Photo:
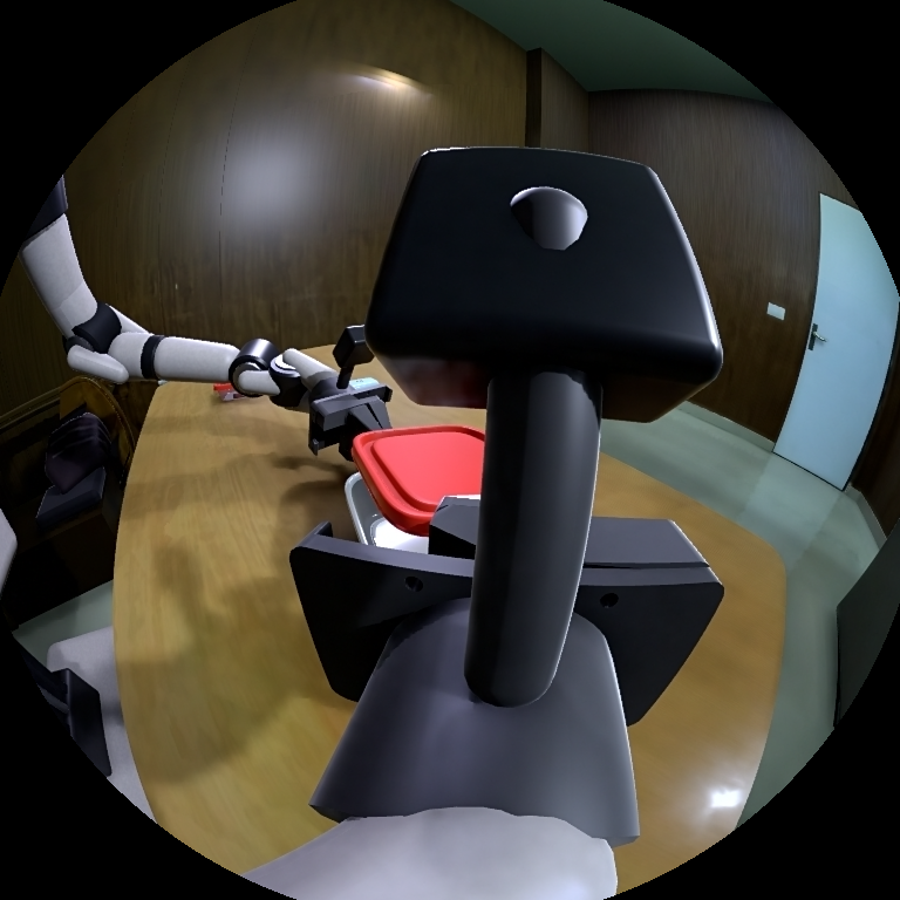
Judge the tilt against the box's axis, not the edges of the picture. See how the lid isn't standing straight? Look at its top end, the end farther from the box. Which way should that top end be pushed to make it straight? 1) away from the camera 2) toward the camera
2
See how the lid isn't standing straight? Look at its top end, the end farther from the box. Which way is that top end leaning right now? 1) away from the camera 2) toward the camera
1
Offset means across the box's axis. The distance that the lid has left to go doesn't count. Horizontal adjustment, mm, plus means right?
-10.9 mm
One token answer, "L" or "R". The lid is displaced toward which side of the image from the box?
R
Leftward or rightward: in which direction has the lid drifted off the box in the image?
Rightward
